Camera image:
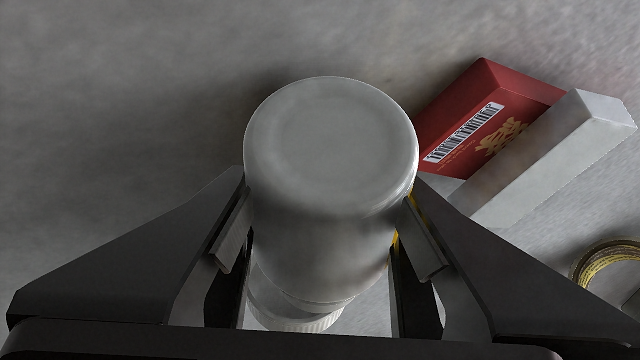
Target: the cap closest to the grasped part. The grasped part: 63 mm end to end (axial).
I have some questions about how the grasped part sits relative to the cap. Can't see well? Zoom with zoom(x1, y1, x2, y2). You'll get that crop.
zoom(170, 30, 500, 360)
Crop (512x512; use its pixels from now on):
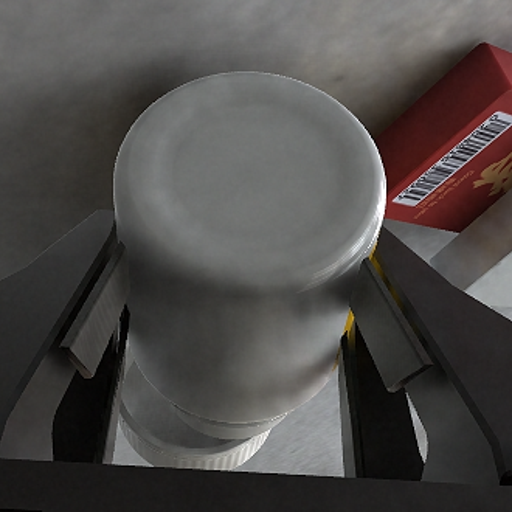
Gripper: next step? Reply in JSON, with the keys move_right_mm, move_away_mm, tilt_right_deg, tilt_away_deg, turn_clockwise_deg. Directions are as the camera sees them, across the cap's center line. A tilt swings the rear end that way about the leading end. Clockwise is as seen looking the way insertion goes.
{"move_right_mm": -6.3, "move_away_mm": 2.8, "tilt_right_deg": 0, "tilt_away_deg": -1, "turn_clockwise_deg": 0}
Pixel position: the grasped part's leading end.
x=231, y=374
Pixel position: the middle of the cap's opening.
x=197, y=372
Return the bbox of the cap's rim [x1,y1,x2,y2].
[117, 301, 277, 448]
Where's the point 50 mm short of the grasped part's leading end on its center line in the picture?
x=246, y=222
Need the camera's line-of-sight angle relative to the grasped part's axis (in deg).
25.2°
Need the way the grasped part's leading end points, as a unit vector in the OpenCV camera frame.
[-0.04, 0.54, 0.84]
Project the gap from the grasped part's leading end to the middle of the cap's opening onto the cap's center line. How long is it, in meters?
0.0064 m
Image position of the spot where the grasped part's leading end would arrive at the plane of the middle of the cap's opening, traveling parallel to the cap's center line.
x=229, y=388
